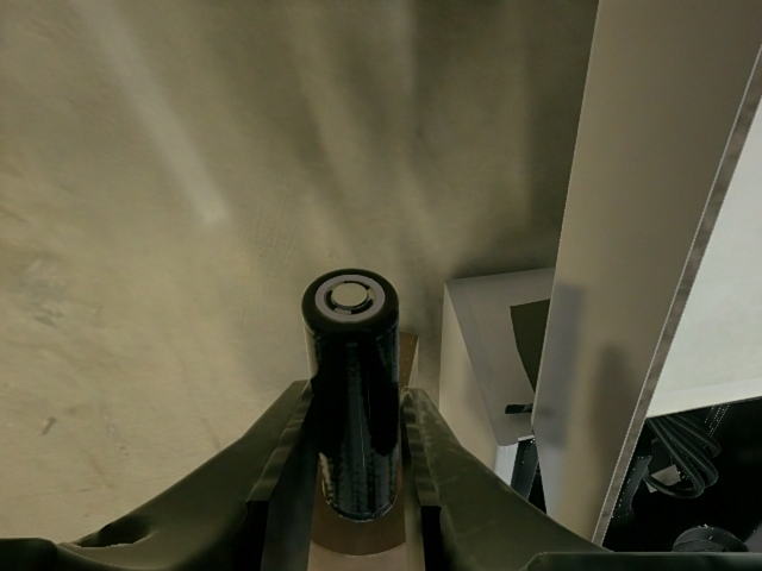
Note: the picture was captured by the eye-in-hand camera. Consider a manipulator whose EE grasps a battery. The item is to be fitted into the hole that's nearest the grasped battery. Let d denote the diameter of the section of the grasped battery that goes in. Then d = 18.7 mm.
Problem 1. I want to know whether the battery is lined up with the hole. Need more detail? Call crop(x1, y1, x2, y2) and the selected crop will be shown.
crop(240, 251, 560, 571)
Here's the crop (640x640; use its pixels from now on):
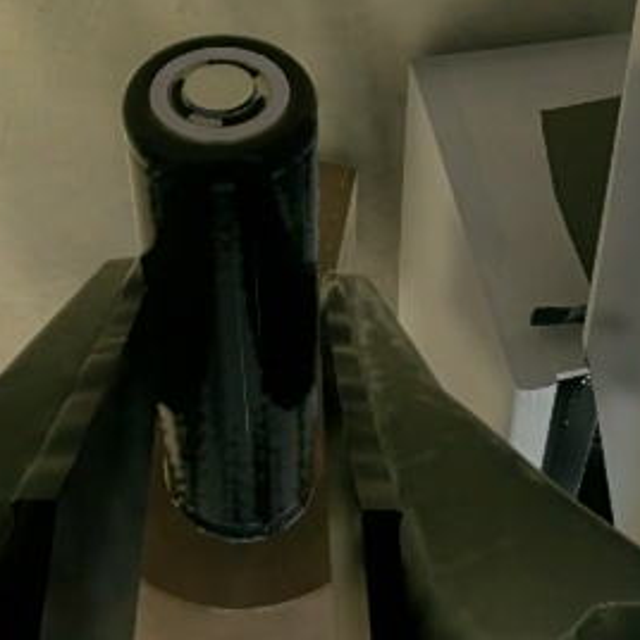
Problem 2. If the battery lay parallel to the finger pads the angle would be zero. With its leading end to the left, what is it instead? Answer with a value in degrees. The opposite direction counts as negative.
0.0
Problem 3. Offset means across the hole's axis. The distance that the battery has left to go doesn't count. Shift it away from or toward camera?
Away
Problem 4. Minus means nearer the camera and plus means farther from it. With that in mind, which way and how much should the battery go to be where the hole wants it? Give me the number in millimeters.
+9.0 mm
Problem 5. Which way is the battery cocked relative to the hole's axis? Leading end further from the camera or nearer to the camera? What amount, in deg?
nearer, 1.3°
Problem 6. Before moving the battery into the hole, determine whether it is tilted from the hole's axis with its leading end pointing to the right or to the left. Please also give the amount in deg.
left, 0.9°
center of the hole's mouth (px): (243, 459)
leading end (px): (242, 478)
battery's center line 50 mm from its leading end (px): (227, 204)
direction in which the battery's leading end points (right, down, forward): [0.01, 0.76, 0.65]
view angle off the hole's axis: 31.4°
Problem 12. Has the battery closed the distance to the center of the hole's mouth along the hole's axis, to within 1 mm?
no
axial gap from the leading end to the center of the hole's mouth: 10.5 mm
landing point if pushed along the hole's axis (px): (245, 520)
